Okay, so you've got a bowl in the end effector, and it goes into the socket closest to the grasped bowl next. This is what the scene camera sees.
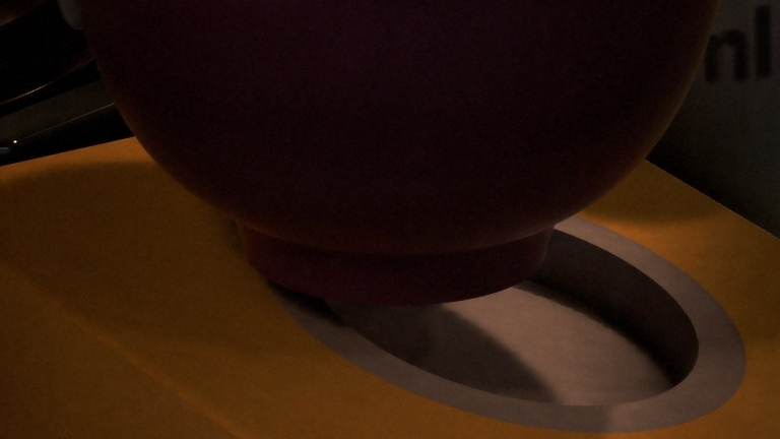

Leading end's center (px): (394, 248)
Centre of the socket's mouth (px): (505, 300)
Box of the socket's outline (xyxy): [308, 204, 698, 404]
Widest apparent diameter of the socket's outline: 400 px
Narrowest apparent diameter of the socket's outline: 175 px
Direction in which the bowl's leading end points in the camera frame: [-0.03, 0.93, 0.37]
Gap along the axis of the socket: 8.9 mm
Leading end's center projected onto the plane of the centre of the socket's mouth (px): (382, 294)

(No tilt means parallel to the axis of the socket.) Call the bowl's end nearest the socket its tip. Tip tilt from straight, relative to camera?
4° toward the camera.

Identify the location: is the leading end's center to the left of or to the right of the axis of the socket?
Left

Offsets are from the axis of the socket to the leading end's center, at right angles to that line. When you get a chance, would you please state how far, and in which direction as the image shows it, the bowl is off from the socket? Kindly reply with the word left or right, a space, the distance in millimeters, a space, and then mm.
left 20.6 mm

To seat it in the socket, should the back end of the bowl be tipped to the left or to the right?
right

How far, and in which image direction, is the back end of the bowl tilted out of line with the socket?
13° to the left

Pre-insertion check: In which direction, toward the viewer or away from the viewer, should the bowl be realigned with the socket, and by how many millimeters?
Away from the viewer, 10.0 mm
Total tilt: 13 degrees
